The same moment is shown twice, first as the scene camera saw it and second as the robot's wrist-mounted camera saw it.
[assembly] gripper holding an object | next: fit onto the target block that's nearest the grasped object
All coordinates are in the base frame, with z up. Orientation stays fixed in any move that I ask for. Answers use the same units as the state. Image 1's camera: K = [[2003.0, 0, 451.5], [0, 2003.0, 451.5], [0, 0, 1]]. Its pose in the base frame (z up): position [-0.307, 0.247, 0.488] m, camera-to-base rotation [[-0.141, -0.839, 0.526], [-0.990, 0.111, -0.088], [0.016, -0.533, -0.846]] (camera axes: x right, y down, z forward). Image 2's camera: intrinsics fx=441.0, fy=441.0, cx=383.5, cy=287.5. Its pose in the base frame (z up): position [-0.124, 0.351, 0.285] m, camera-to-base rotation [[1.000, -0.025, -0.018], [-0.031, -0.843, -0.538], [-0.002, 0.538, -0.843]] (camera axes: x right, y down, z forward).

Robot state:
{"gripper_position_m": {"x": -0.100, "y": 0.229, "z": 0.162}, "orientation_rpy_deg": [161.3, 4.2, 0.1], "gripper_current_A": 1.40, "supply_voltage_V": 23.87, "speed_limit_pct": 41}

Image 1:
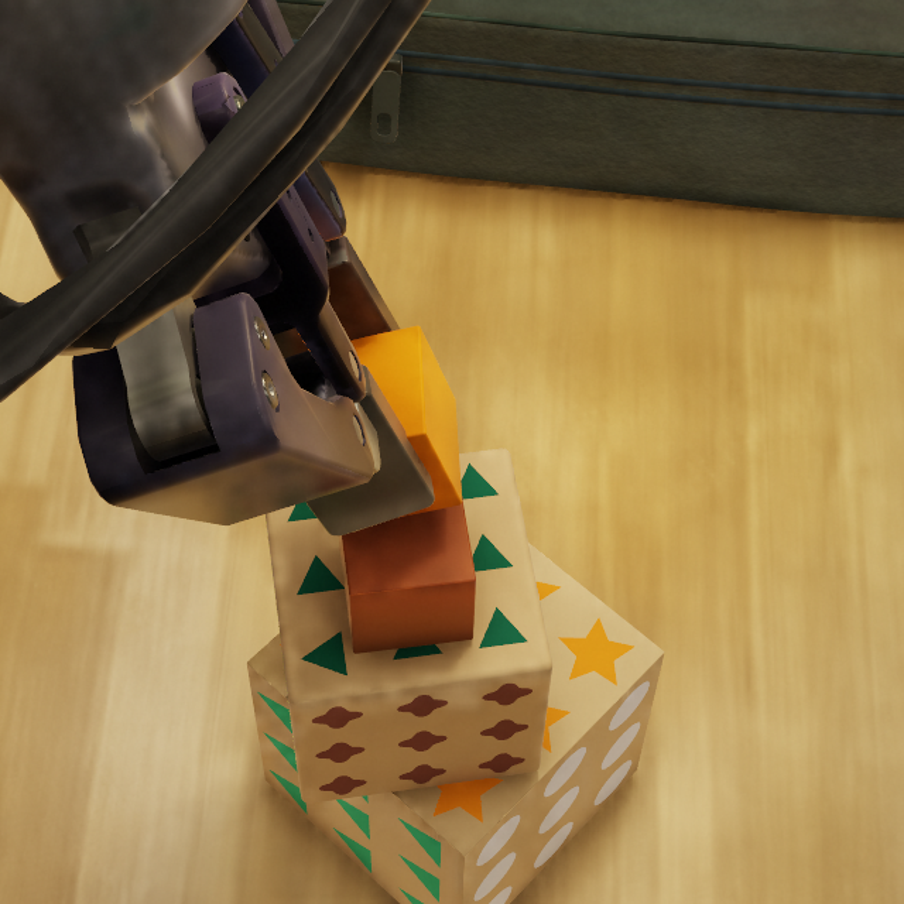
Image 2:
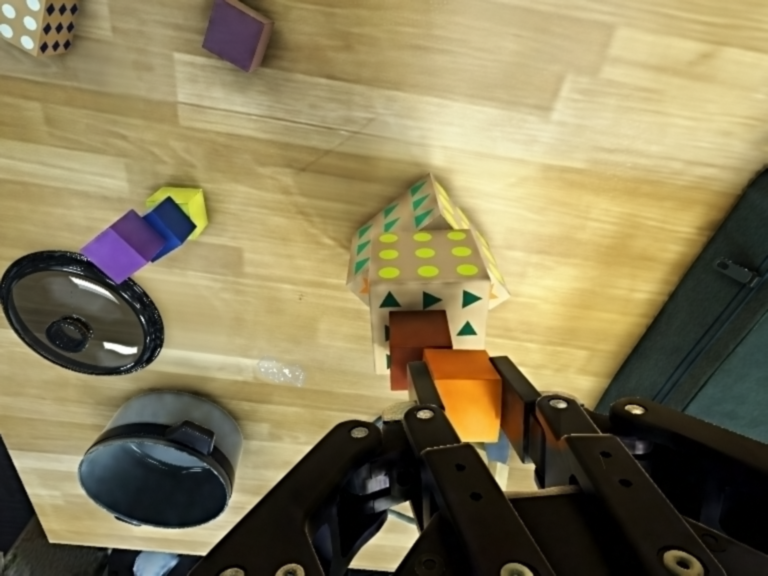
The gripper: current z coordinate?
0.162

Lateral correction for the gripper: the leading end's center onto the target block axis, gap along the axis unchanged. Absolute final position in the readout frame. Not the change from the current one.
{"x": -0.112, "y": 0.229, "z": 0.162}
